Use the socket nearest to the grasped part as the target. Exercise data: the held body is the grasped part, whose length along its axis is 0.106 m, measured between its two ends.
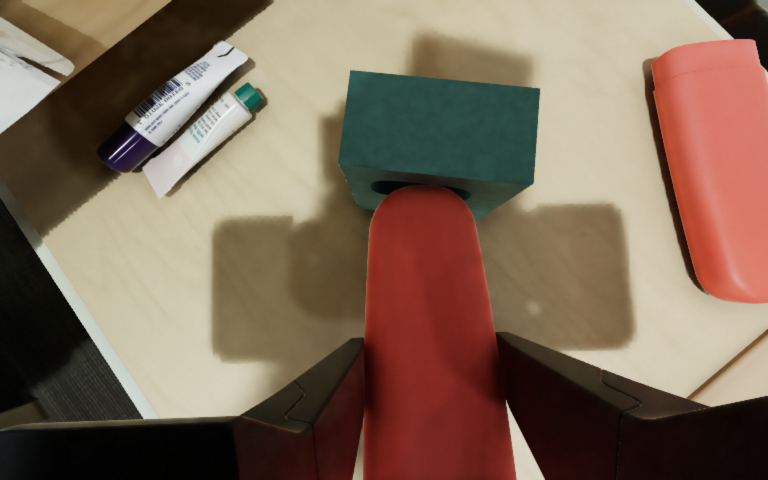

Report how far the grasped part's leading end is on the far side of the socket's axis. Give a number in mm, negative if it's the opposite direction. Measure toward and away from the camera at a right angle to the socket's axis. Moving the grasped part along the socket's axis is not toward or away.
-7.5
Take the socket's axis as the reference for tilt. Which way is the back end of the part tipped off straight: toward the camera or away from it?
The back end is tipped toward the camera.
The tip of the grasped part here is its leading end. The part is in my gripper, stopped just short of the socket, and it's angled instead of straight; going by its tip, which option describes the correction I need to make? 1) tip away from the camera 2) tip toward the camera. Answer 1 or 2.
2
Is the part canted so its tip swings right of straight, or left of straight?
Left
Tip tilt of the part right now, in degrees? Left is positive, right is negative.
+9°
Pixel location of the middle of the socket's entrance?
(419, 192)
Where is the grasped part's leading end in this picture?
(418, 189)
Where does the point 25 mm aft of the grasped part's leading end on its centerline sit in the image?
(423, 262)
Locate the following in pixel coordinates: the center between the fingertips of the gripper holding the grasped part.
(424, 351)
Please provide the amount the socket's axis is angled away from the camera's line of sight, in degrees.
75
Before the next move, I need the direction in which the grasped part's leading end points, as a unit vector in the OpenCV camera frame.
[-0.04, -0.97, 0.23]
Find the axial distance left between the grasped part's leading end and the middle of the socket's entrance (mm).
1.1
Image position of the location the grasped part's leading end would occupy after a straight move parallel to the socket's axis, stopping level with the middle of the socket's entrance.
(419, 186)
